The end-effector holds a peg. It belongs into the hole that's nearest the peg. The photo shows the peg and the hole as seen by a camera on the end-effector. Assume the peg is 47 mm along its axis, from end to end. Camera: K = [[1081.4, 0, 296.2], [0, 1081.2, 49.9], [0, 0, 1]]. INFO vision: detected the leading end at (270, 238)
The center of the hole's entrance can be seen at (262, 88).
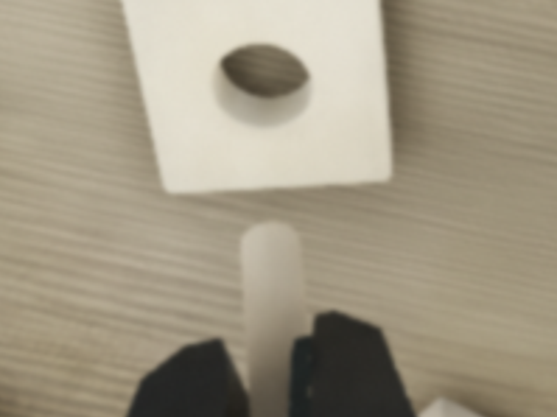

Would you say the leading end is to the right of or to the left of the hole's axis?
Right
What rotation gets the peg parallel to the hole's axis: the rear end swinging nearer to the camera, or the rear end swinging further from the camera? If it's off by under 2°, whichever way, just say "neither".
Nearer
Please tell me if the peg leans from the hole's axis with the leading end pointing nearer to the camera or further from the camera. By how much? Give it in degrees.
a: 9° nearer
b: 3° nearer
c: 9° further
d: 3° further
a
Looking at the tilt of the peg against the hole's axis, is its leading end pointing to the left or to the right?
Left
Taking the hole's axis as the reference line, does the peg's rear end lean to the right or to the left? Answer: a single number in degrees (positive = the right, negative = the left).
9
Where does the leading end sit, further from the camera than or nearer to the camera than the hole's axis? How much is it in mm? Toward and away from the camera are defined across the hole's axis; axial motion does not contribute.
Further, 5.5 mm
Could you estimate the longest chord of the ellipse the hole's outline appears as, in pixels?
100 px
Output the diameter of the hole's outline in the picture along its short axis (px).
83 px
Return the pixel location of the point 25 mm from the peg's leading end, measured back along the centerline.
(281, 383)
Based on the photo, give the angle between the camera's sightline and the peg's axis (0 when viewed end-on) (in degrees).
51°
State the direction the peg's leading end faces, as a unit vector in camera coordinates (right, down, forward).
[-0.08, -0.66, 0.75]
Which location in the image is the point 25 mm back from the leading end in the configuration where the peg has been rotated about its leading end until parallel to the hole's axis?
(254, 363)
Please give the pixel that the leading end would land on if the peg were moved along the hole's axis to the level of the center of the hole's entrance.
(285, 117)
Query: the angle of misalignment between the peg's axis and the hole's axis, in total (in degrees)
13°
